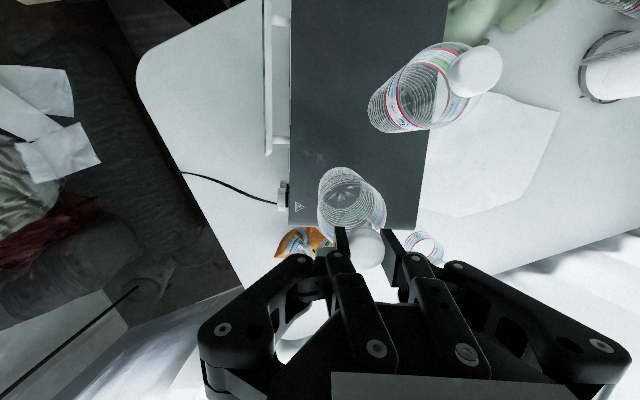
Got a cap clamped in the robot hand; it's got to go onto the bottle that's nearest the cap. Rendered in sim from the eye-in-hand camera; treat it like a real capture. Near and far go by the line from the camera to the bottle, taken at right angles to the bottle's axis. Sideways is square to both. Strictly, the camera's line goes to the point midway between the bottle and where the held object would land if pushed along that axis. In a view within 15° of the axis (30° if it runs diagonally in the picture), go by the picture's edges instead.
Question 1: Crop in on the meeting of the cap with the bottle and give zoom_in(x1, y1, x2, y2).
zoom_in(300, 190, 400, 290)
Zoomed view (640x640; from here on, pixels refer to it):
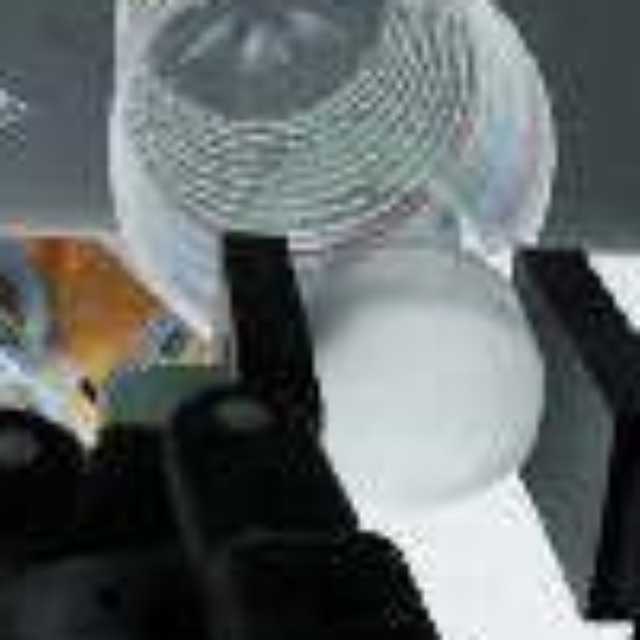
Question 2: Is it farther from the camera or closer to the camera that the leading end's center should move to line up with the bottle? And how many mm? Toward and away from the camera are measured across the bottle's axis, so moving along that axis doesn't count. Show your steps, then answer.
Leading end at (399, 348), bottle at (367, 249)
Gap along the axis ≈ 20.4 mm
Pushed straight on, it lands at (371, 276)
Its miss has a component of 27.2 px farther from the camera
Scale that way ≈ 7.88 px/mm
Offset = 27.2 / 7.88 = 3.5 mm
=> 3.5 mm closer
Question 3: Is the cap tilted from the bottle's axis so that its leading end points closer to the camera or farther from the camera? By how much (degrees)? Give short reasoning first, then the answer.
Leading end at (399, 348)
10 mm back along its center line: (414, 405)
If it were straight, that would be at (415, 390)
The difference has a component of 14.6 px farther from the camera
At about 9.18 px/mm, that's 14.6 / 9.18 = 1.6 mm
Its tail end leans asin(1.6 / 10) = 9° that way, so its leading end points closer to the camera
=> 9 degrees closer
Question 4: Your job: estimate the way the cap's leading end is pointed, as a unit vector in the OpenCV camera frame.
[0.01, -0.40, 0.92]
